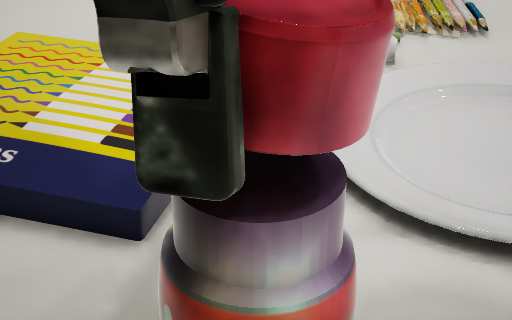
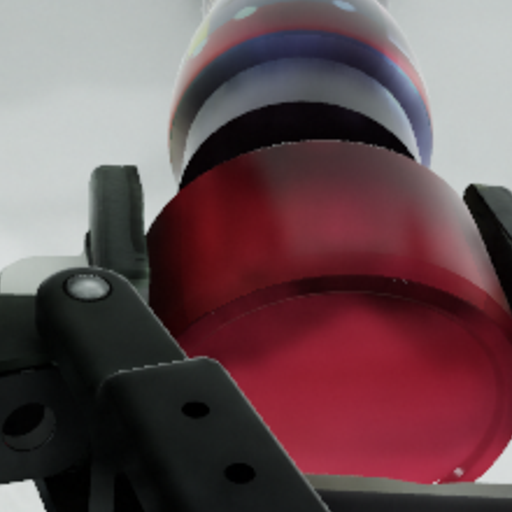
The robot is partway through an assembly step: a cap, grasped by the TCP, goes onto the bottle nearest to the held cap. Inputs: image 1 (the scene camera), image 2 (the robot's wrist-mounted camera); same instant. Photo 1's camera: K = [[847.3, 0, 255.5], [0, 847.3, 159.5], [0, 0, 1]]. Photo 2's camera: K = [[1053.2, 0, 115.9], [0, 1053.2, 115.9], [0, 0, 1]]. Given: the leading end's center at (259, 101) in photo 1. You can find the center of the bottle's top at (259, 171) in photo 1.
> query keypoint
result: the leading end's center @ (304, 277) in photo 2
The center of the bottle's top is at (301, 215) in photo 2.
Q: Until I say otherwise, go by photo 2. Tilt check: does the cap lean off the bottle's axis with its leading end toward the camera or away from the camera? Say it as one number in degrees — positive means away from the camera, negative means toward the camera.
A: -7
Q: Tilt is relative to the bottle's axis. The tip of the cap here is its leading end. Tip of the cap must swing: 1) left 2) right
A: 2
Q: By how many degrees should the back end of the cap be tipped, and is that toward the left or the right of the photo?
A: 4°, toward the left.
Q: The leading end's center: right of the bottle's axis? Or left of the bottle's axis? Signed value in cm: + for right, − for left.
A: 0.00
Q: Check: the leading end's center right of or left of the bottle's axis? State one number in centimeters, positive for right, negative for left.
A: 0.00
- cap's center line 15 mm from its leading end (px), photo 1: (270, 38)
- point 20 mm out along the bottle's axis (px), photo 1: (260, 94)
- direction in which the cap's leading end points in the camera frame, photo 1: [-0.15, 0.88, 0.46]
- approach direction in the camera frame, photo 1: [-0.01, 0.87, 0.50]
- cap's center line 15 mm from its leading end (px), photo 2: (316, 349)
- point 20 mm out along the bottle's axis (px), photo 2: (304, 284)
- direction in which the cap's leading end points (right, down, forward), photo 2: [0.04, -0.54, 0.84]
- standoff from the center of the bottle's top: 1.85 cm
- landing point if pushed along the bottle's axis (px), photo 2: (301, 214)
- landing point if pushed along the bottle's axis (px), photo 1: (258, 171)
